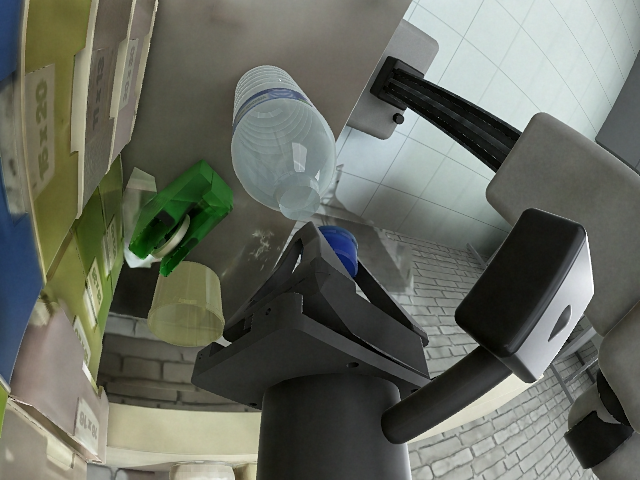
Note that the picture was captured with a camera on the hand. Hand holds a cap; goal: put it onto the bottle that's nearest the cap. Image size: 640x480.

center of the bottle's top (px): (300, 203)
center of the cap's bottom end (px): (329, 247)
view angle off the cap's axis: 42 degrees
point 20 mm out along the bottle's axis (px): (306, 222)
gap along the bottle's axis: 0.023 m
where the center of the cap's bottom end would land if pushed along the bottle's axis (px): (320, 225)
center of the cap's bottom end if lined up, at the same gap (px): (307, 226)

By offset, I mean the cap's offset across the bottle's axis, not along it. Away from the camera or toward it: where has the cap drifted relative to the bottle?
Away from it

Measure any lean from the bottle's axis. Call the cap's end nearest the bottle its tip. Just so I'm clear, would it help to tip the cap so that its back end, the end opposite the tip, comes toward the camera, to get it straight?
No

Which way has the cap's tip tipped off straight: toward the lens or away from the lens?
Away from the lens, by 5°.

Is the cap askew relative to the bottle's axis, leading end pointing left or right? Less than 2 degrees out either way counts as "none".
right

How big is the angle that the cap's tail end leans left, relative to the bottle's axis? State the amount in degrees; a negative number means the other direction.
15
